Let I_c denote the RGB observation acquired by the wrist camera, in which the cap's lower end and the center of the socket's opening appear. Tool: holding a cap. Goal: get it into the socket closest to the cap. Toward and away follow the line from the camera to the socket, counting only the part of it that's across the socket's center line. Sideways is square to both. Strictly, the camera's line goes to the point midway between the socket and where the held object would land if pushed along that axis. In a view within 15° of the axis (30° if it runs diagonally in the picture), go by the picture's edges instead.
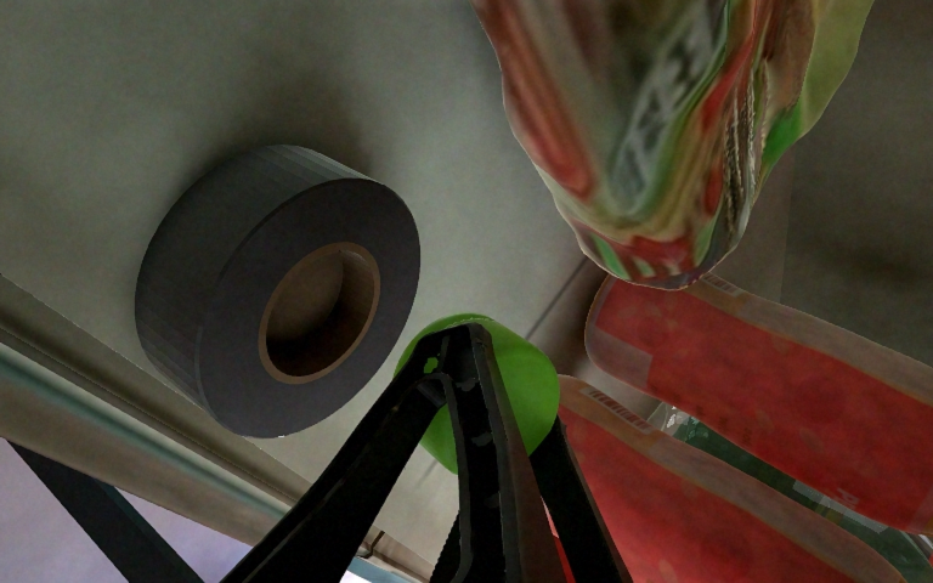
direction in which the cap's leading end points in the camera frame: [-0.53, -0.31, 0.79]
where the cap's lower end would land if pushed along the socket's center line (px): [338, 305]
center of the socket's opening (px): [323, 314]
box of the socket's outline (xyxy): [265, 250, 374, 376]
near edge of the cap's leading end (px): [406, 344]
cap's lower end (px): [452, 377]
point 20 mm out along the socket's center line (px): [383, 353]
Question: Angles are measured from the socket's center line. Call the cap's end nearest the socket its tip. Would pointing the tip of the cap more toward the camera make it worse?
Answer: No
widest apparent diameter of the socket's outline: 140 px
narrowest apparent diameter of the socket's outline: 89 px
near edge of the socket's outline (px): [282, 289]
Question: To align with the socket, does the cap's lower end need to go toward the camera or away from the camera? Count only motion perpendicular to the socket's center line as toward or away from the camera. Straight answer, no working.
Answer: toward
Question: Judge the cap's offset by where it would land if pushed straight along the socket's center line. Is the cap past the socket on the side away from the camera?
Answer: Yes
